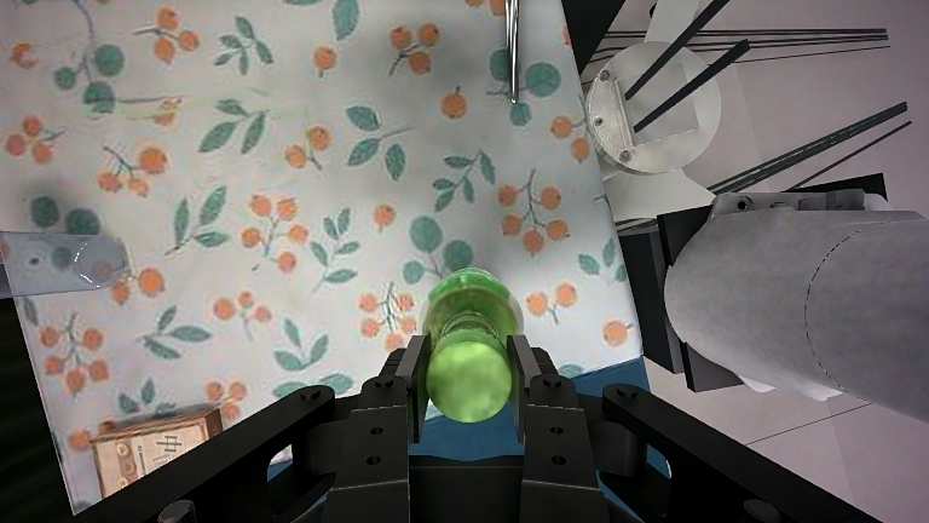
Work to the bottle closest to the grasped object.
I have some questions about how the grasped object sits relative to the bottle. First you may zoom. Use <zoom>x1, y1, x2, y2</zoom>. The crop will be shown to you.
<zoom>410, 300, 540, 430</zoom>
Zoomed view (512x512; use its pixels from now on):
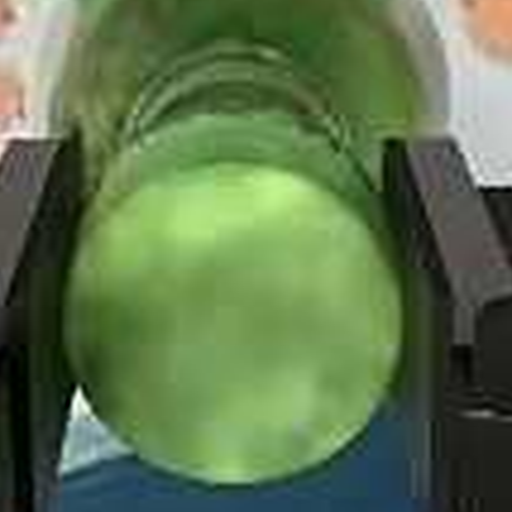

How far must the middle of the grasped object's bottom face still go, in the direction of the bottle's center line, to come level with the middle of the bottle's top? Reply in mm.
Hard to tell from nearly end-on: probably 9 to 28 mm. A side view would settle it.
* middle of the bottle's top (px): [235, 193]
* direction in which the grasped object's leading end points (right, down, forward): [0.02, -0.13, 0.99]
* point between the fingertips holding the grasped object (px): [233, 260]
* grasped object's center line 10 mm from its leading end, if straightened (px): [233, 282]
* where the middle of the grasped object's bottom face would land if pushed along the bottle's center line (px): [236, 194]
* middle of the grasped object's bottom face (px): [234, 252]

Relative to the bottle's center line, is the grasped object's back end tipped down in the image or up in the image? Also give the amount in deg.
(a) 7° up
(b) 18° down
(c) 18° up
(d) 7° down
d

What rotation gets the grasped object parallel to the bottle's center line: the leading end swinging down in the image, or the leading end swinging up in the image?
down

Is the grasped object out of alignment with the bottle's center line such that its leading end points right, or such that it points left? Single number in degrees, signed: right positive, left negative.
0
